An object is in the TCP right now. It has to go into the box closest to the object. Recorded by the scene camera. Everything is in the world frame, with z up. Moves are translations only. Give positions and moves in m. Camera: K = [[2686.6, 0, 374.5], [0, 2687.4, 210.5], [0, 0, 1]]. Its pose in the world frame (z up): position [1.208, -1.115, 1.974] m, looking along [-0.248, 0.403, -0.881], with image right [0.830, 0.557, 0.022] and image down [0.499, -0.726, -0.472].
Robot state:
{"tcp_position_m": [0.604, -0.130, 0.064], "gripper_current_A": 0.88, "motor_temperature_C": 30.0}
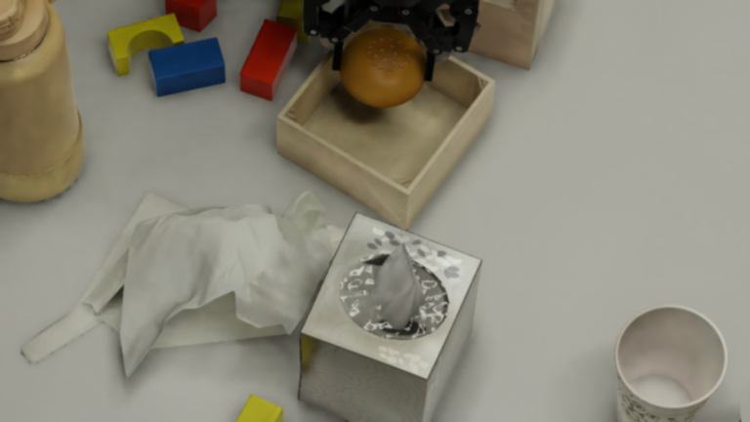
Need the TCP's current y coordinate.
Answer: -0.130
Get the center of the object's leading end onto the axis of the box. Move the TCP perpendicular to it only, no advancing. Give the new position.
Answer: [0.621, -0.148, 0.064]
